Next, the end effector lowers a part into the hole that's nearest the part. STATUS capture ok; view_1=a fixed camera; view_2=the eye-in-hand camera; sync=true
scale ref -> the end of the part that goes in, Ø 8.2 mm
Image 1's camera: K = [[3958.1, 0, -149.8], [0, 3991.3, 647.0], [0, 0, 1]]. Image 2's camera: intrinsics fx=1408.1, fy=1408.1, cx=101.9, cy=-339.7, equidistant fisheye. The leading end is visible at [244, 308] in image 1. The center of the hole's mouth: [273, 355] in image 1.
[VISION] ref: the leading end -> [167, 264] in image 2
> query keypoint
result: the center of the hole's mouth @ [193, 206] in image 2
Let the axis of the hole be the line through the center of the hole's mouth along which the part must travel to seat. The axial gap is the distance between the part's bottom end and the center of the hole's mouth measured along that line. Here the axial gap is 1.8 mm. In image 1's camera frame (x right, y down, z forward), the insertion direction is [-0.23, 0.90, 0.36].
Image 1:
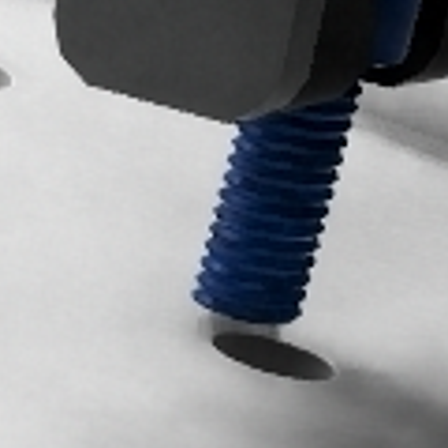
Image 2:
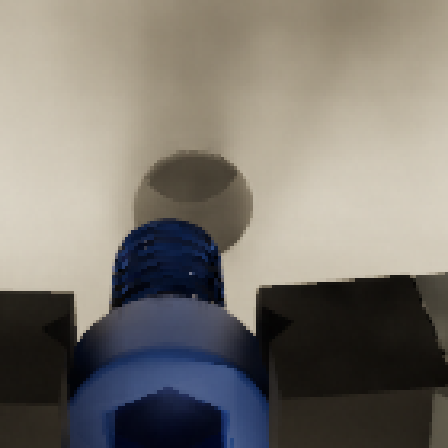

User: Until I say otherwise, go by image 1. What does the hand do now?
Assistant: Move the part 3.0 mm right and 3.6 mm toward the camera. Then slide it straight in.

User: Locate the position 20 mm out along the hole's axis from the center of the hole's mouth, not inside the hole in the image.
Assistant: [349, 90]

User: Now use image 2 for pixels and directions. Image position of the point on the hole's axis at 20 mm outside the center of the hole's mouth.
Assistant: [200, 306]

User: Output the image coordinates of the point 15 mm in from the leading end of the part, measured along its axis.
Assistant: [167, 346]

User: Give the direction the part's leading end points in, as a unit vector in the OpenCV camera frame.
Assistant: [0.04, 0.04, 1.00]

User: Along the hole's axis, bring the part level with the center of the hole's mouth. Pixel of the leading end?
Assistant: [167, 256]

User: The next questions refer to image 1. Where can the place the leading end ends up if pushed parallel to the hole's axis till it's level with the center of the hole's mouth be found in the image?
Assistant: [238, 331]
